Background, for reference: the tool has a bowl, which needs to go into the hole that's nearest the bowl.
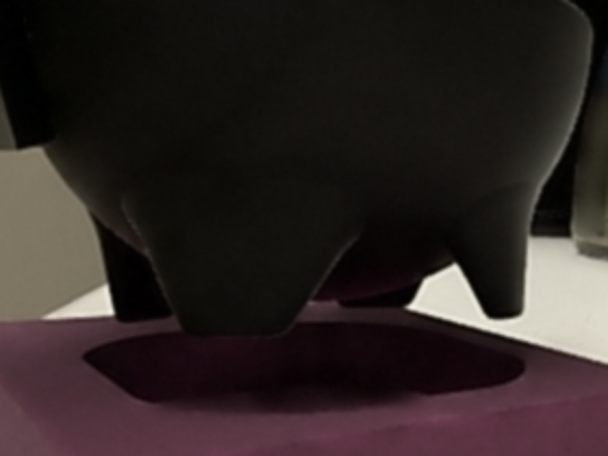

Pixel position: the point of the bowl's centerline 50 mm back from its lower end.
(316, 92)
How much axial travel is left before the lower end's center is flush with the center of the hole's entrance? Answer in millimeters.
7.8 mm
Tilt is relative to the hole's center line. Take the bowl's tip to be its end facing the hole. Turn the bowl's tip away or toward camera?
away
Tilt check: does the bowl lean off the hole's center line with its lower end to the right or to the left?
Right
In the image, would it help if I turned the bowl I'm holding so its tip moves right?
No
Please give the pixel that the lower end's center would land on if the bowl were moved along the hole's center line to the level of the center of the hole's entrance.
(318, 354)
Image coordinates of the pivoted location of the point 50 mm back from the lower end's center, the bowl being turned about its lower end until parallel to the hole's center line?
(325, 89)
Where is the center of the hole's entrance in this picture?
(308, 357)
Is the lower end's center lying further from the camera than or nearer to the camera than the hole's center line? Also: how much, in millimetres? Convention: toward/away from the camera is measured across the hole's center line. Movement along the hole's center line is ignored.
Unclear from this view: somewhere between 1.0 mm further and 11.0 mm further. I'd look again from closer, or from another side.
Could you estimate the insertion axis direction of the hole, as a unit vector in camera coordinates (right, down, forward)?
[-0.04, 1.00, 0.07]
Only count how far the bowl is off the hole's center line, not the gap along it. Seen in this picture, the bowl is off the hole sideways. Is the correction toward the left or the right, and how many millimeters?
Toward the left, 2.0 mm
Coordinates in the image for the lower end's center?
(319, 319)
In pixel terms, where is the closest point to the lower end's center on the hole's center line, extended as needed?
(309, 321)
